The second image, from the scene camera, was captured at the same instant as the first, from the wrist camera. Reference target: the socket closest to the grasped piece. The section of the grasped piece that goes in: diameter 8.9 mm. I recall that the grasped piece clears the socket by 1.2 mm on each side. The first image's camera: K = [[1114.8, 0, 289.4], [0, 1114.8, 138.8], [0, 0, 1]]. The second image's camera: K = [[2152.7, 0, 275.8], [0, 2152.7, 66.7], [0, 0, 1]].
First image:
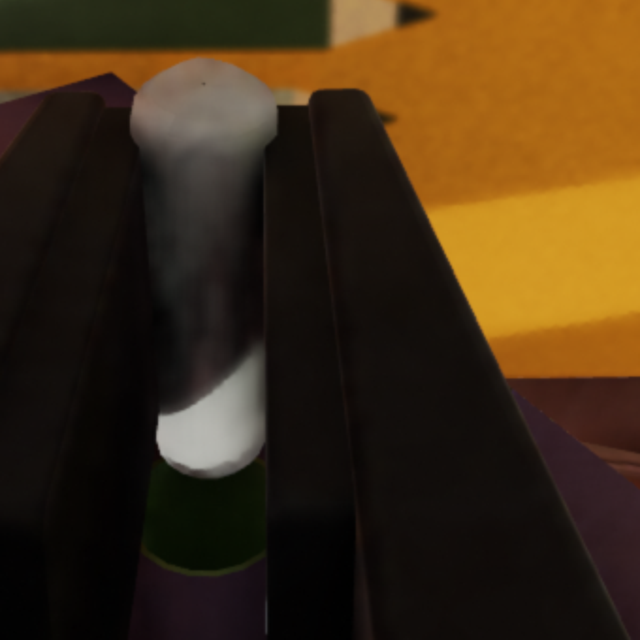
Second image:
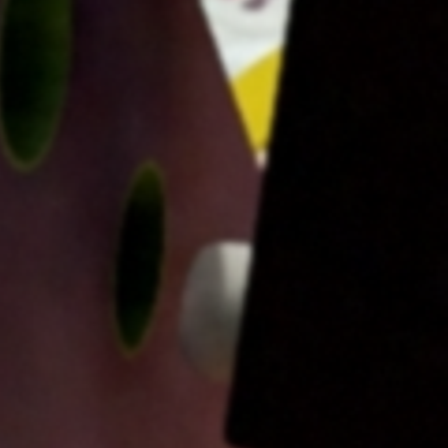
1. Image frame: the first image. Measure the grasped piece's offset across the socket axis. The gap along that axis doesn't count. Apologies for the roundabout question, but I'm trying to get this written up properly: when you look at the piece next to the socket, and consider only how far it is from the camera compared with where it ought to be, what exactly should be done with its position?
Move it closer to the camera
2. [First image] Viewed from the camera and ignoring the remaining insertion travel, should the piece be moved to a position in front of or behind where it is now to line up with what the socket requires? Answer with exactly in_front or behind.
in_front
